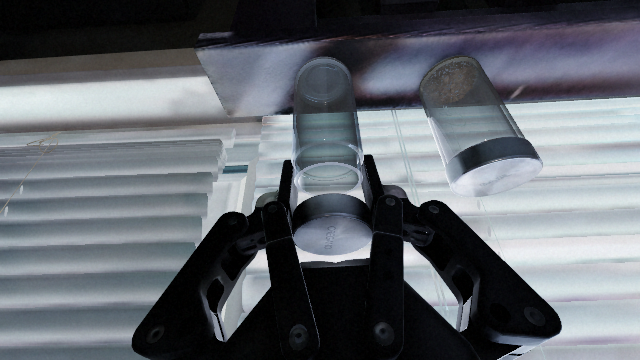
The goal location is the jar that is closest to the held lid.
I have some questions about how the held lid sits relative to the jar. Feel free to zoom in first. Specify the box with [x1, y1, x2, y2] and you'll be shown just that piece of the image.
[250, 140, 390, 280]
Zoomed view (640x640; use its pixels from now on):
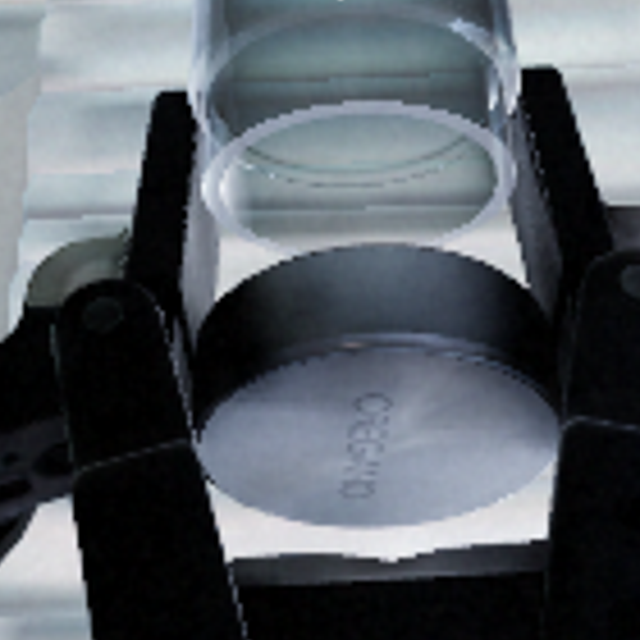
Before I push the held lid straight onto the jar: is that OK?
Not yet. Swing the held lid's tail end 11° away from the camera, pivoting on its leading end. Move the held lid 12.7 mm towards the camera. Then push it straight on.
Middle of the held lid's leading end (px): (372, 352)
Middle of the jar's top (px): (359, 191)
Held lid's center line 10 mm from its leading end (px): (376, 423)
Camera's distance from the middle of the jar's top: 13.4 cm
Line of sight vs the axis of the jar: 60°
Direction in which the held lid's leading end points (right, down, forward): [-0.02, -0.74, 0.67]
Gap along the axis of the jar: 16.0 mm
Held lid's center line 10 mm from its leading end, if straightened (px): (376, 429)
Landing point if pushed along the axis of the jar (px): (366, 239)
